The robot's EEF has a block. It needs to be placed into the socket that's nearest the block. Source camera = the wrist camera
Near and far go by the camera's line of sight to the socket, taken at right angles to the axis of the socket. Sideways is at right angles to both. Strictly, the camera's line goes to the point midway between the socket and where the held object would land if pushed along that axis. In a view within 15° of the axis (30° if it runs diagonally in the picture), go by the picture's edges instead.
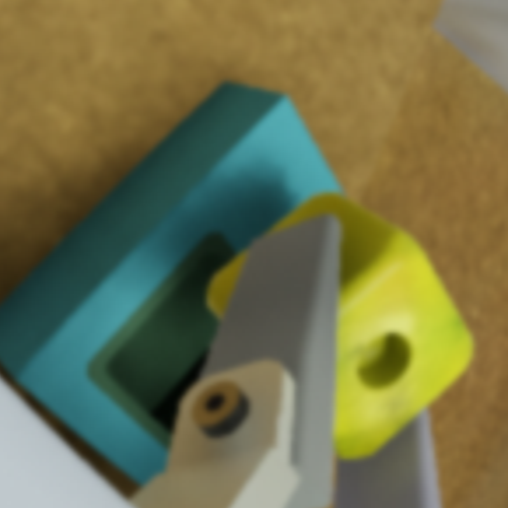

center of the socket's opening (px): (200, 354)
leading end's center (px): (300, 289)
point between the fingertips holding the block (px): (340, 303)
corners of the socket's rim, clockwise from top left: (212, 246), (286, 341), (191, 452), (100, 368)
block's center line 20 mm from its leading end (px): (343, 326)
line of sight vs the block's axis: 35°
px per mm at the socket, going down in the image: 4.1
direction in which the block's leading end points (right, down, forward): [-0.52, -0.30, 0.80]
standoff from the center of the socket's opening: 21.7 mm
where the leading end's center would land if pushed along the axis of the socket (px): (243, 262)
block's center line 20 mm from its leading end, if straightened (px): (361, 319)

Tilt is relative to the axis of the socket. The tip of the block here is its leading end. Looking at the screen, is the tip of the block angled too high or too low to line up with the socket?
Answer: Too high

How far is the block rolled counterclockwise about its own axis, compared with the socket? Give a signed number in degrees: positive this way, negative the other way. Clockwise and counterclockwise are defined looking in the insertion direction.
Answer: -1

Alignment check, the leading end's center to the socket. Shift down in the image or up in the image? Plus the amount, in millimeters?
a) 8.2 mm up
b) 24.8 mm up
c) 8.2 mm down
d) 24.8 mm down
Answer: d

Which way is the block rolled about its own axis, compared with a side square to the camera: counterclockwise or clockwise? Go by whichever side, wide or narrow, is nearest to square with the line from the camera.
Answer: clockwise

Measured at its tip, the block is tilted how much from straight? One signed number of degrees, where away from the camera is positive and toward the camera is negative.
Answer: +10°

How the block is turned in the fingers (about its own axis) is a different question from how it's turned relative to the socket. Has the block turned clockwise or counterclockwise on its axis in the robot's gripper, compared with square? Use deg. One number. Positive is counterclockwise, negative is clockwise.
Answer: 2
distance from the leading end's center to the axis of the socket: 24.9 mm
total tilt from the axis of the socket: 13°
